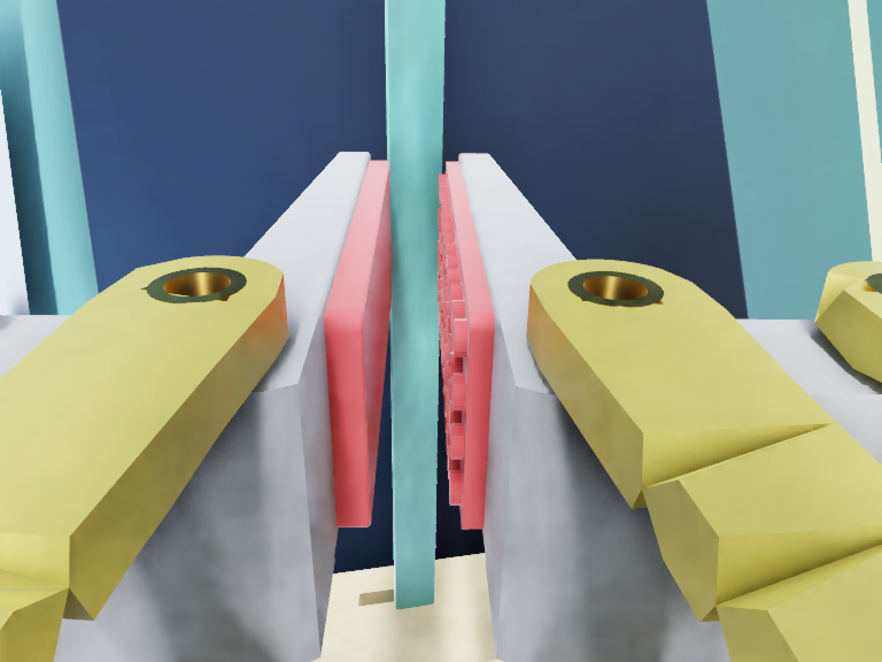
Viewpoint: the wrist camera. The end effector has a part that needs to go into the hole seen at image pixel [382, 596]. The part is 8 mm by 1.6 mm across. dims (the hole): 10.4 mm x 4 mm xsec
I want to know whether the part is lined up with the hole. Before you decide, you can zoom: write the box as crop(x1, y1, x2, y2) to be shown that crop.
crop(310, 412, 560, 662)
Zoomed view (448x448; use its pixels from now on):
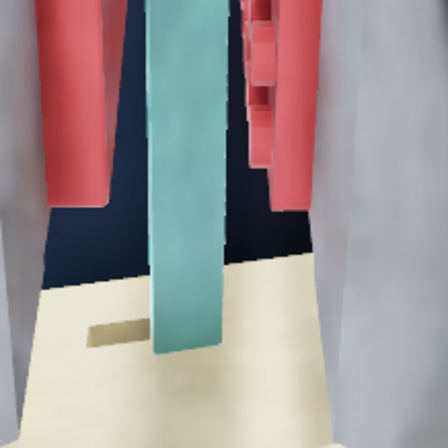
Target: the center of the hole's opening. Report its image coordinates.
[129, 331]
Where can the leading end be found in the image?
[186, 345]
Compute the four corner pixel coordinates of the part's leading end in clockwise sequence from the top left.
[150, 345], [219, 334], [222, 345], [153, 356]
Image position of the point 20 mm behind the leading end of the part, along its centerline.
[186, 209]
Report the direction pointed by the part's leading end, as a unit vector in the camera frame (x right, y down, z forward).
[-0.02, 0.90, 0.44]
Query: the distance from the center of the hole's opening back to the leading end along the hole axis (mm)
5.0
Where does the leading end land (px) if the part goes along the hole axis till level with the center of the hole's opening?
[192, 380]
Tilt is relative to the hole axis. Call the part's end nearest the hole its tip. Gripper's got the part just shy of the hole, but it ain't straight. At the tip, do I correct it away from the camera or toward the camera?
Toward
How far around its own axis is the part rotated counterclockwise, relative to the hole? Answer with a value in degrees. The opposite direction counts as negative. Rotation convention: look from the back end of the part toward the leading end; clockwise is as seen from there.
+10
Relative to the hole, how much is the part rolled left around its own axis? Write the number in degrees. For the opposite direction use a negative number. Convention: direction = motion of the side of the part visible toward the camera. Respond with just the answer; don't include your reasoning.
-10
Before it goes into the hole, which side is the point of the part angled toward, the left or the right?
It's angled toward the left.
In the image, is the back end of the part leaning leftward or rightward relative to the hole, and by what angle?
Rightward, 7°
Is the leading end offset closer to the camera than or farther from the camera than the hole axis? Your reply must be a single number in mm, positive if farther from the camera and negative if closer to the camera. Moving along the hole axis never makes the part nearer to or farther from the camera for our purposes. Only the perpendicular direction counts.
-10.8
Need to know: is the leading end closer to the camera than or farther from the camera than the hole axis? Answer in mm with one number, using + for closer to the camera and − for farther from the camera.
+10.8
